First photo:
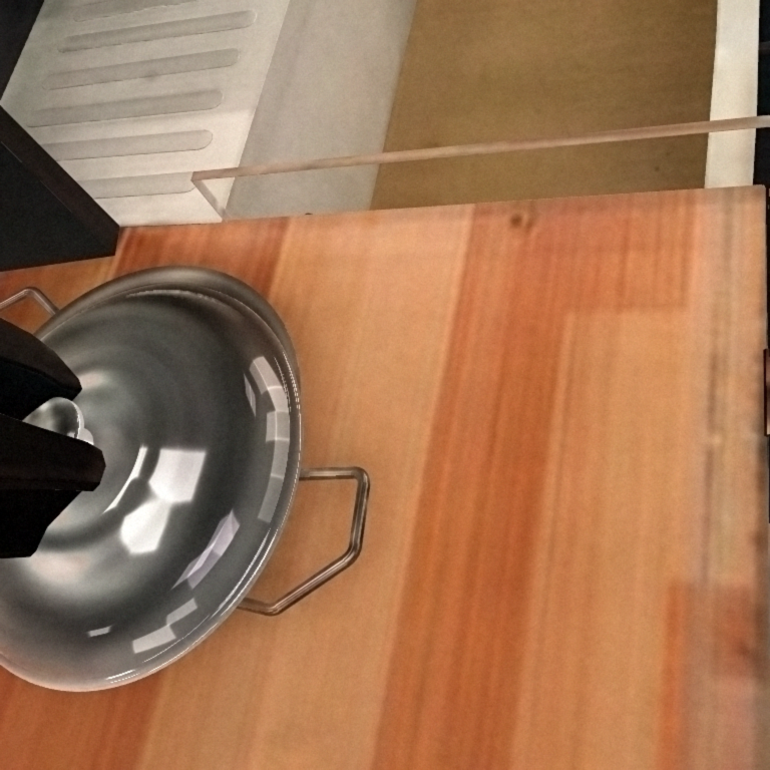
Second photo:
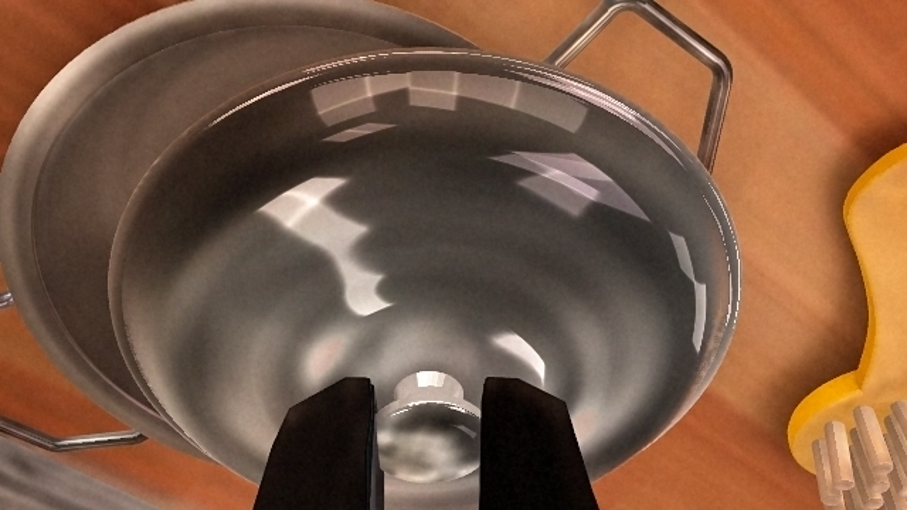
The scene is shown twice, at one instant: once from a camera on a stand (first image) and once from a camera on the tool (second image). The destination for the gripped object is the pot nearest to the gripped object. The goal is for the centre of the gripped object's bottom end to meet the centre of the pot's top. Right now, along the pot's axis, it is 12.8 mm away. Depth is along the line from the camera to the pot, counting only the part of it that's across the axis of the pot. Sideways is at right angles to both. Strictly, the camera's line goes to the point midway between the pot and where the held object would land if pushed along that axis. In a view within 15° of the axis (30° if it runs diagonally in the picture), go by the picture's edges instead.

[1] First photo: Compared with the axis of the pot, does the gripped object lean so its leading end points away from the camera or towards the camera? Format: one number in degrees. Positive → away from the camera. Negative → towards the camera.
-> -1

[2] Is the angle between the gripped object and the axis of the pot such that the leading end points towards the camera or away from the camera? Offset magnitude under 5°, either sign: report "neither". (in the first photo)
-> neither

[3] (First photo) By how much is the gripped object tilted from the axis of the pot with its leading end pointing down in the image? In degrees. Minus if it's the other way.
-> -3

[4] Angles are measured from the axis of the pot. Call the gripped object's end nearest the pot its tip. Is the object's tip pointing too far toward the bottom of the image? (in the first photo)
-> No

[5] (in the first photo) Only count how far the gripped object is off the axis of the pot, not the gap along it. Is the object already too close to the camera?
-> Yes

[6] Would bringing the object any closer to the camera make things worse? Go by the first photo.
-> Yes

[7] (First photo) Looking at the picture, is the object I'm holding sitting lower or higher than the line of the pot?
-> lower

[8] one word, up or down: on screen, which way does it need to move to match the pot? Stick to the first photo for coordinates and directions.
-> up
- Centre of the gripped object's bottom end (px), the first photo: (116,470)
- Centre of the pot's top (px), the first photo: (120,430)
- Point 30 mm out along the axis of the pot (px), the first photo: (39,377)
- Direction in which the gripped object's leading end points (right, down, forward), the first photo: [0.37, 0.39, 0.84]
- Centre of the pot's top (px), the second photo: (307,281)
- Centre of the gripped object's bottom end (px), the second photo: (429,326)
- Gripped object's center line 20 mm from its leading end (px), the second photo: (431,431)
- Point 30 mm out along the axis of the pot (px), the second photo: (287,418)
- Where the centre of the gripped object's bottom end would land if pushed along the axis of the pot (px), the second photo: (428,274)
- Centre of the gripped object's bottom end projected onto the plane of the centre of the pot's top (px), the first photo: (148,489)

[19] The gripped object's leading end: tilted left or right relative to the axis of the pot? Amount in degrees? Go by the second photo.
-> Left, 1°
